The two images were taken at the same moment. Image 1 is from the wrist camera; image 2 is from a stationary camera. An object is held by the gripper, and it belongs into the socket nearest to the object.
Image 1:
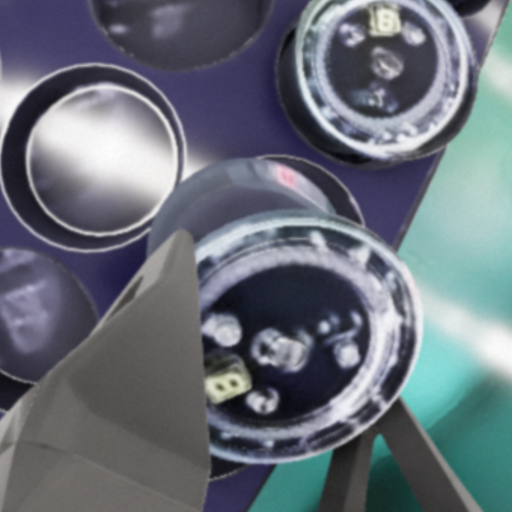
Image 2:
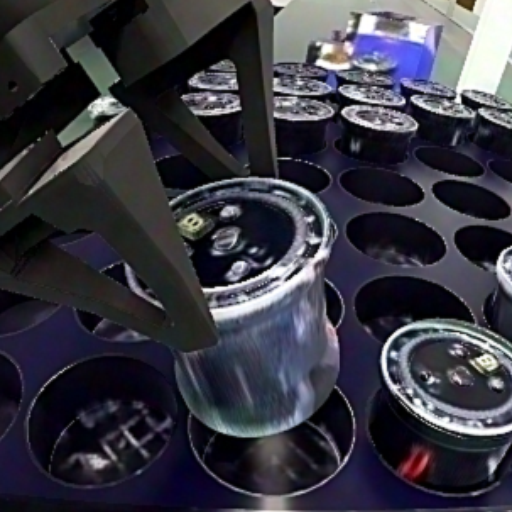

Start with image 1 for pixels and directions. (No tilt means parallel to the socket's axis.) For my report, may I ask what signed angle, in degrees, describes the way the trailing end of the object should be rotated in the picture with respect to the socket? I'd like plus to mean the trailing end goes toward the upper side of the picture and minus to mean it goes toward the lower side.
+12°

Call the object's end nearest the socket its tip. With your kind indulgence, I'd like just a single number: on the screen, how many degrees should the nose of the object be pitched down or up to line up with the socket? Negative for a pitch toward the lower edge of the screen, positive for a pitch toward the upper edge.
-12°

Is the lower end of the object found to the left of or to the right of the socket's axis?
left

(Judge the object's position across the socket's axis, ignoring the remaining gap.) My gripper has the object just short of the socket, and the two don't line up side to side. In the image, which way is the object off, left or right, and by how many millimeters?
Left, 16.5 mm

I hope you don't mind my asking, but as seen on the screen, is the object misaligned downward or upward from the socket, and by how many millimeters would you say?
Upward, 1.6 mm

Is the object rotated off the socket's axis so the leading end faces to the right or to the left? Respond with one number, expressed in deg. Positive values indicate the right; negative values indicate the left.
-1
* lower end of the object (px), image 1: (243, 252)
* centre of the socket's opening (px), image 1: (278, 248)
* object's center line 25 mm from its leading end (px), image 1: (255, 279)
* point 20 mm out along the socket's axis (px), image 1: (289, 256)
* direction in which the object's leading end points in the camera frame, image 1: [-0.16, -0.44, 0.89]
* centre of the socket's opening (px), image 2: (271, 422)
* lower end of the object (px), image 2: (259, 367)
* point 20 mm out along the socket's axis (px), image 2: (272, 391)
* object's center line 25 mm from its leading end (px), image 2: (248, 328)
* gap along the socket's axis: 17.8 mm
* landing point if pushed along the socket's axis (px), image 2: (259, 395)
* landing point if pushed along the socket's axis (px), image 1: (237, 245)
